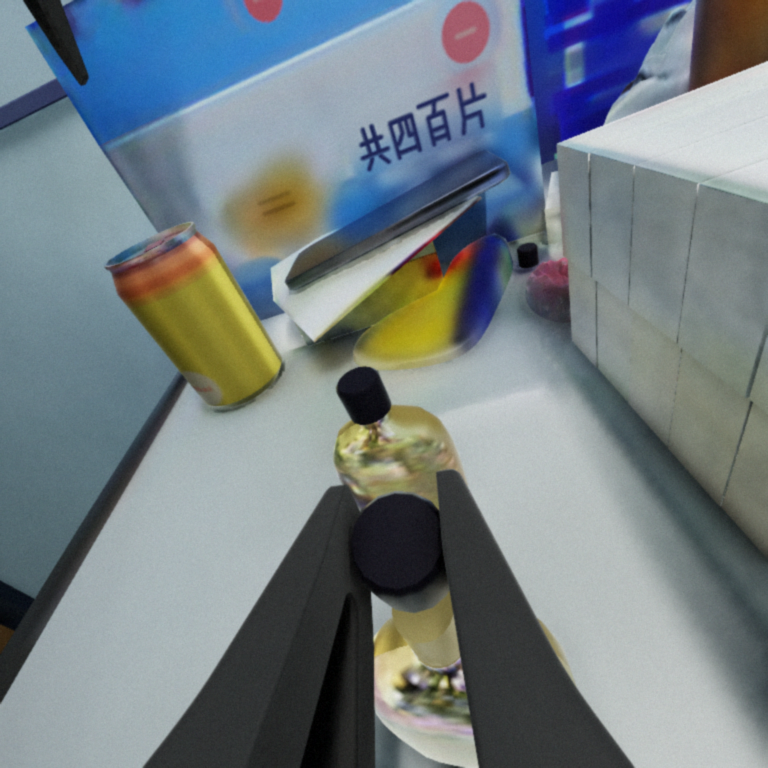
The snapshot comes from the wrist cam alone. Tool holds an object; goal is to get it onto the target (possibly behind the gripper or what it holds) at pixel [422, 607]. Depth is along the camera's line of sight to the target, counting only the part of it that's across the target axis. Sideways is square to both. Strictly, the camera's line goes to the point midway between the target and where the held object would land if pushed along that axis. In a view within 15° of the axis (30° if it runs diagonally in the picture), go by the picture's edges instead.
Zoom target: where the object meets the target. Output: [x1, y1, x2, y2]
[300, 450, 540, 690]
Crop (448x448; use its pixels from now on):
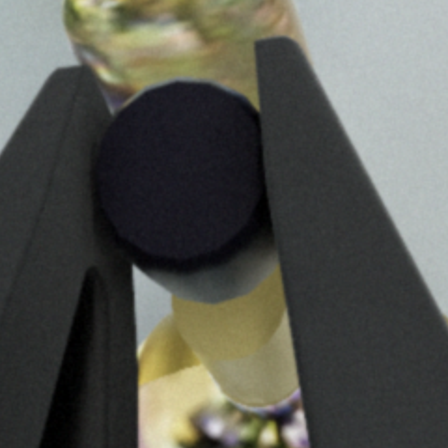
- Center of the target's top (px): (228, 293)
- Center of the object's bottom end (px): (208, 210)
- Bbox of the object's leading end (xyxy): [127, 127, 292, 305]
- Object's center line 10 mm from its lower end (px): (188, 179)
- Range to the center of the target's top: 8.4 cm
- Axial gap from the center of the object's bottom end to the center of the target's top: 10.1 mm
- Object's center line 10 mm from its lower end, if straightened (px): (173, 151)
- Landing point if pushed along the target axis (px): (238, 261)
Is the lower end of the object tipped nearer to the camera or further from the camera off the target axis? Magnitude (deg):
16° further
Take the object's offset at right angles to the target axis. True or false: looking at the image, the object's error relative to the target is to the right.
True
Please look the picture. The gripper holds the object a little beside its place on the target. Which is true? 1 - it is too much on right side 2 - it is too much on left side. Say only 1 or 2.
1
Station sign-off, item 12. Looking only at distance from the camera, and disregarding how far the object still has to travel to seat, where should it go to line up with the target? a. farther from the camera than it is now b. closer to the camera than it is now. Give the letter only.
b
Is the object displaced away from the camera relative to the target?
Yes
